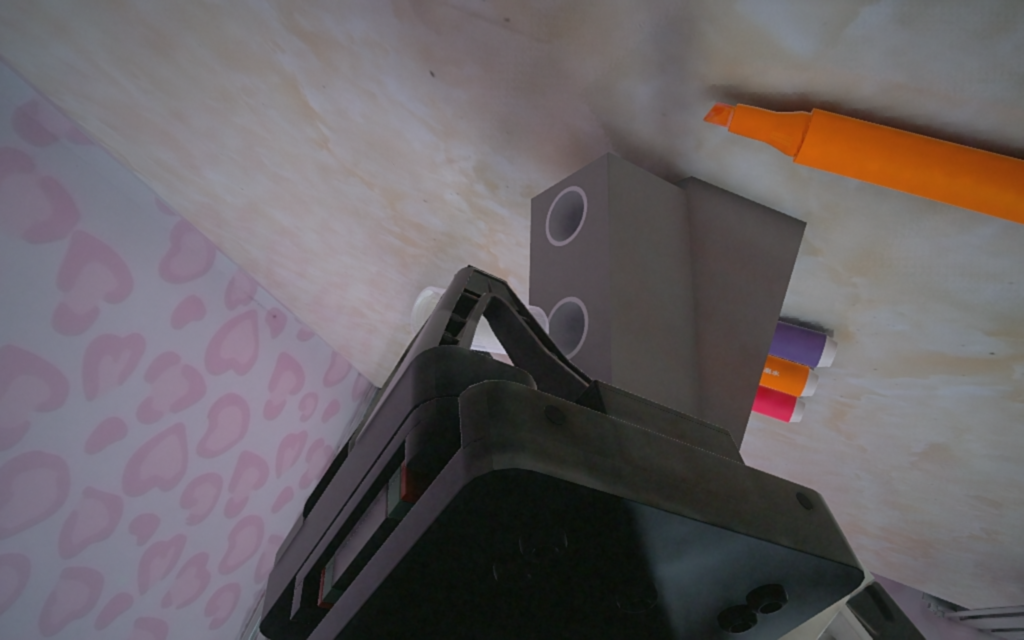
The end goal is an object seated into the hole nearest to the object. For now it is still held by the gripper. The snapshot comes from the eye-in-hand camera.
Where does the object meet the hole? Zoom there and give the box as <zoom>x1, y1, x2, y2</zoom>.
<zoom>380, 230, 660, 510</zoom>
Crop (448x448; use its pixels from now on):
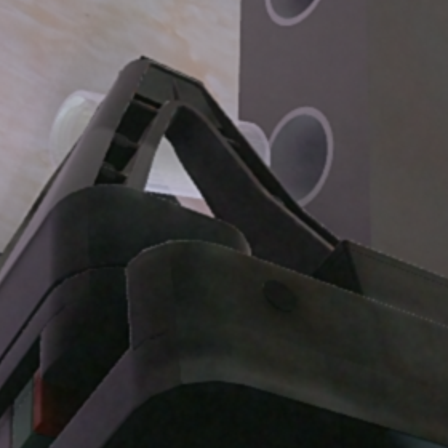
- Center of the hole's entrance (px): [296, 158]
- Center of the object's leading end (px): [242, 163]
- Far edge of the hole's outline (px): [269, 151]
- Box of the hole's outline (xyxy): [267, 114, 327, 202]
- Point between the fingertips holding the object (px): [139, 125]
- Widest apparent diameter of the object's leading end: 82 px
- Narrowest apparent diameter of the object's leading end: 53 px
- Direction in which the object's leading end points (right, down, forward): [0.78, 0.13, 0.62]
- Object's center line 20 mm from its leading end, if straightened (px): [152, 139]
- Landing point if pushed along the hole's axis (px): [299, 178]

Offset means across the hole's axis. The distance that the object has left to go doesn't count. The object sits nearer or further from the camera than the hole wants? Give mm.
Nearer, 2.4 mm.

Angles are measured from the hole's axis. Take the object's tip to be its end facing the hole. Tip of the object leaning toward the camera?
No

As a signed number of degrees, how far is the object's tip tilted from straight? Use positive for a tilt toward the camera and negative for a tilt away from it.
-4°

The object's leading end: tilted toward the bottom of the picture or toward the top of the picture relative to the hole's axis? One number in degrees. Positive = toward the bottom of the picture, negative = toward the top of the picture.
-4

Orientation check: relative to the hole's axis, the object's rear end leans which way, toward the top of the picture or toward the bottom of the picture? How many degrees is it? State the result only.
Down, 4°

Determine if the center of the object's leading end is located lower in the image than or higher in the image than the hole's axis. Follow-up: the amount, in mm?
Lower, 3.6 mm
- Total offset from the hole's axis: 4.3 mm
